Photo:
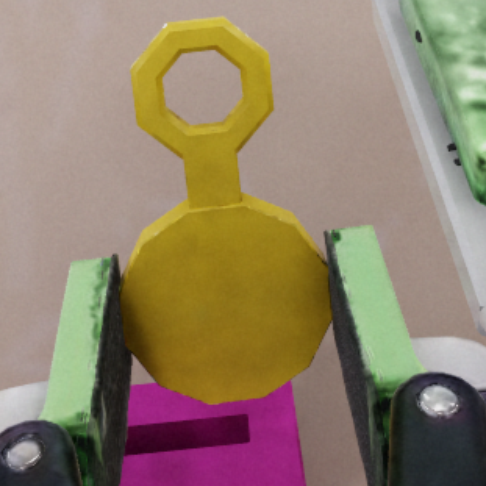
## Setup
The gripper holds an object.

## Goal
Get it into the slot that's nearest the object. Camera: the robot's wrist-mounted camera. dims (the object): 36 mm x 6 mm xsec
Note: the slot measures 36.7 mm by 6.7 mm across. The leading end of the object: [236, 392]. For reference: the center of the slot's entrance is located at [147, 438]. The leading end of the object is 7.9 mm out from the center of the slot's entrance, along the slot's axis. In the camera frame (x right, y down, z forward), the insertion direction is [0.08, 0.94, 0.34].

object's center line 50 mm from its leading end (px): [206, 122]
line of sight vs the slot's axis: 45 degrees
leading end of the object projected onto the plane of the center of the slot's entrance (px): [240, 426]
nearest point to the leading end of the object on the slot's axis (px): [142, 404]
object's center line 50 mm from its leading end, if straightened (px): [209, 143]

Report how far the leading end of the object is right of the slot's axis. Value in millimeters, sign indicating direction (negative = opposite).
16.7

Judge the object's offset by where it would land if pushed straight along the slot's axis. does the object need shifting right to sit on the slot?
no

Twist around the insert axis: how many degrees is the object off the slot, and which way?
2°, counterclockwise

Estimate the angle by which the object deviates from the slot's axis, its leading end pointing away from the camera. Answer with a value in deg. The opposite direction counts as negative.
-10

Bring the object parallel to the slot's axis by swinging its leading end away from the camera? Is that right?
yes
